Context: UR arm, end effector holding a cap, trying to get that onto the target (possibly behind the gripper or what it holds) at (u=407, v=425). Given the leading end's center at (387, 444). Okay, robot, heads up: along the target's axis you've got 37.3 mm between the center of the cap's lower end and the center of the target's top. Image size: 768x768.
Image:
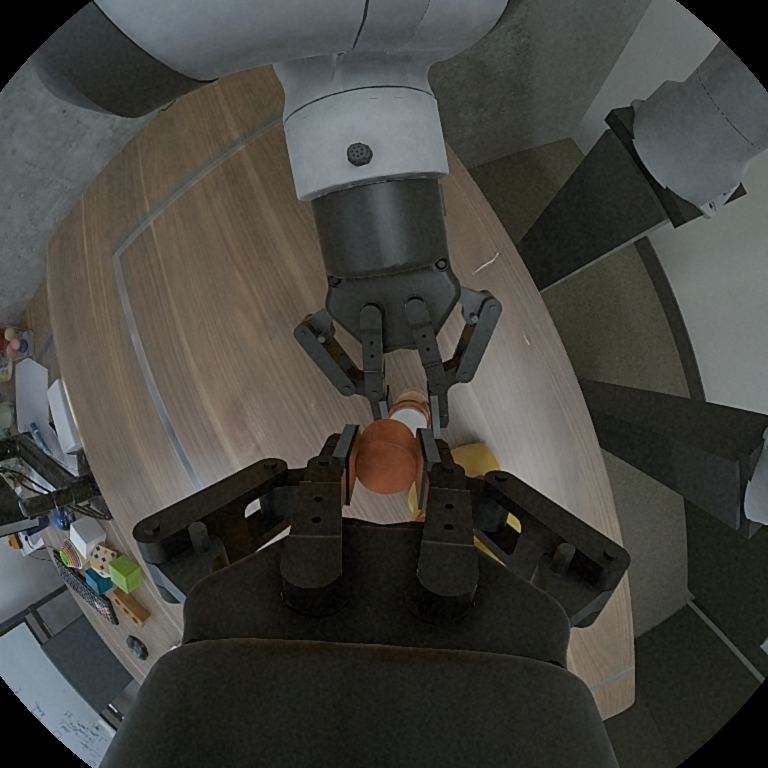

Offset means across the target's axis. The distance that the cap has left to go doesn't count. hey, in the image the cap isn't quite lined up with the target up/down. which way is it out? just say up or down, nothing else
down
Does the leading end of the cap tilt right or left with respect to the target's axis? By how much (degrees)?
left, 6 degrees
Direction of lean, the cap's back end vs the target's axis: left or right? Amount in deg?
right, 6 degrees
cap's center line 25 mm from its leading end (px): (386, 469)
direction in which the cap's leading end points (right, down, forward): [0.03, -0.26, 0.97]
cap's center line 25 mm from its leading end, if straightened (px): (380, 460)
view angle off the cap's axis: 25 degrees
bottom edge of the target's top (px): (407, 444)
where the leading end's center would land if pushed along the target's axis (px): (395, 428)
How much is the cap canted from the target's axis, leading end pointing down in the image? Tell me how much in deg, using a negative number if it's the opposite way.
-10
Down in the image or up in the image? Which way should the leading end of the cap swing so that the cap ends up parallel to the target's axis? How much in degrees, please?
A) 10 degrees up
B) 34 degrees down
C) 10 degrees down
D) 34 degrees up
C
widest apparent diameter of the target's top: 38 px
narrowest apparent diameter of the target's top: 37 px
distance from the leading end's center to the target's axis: 7.5 mm
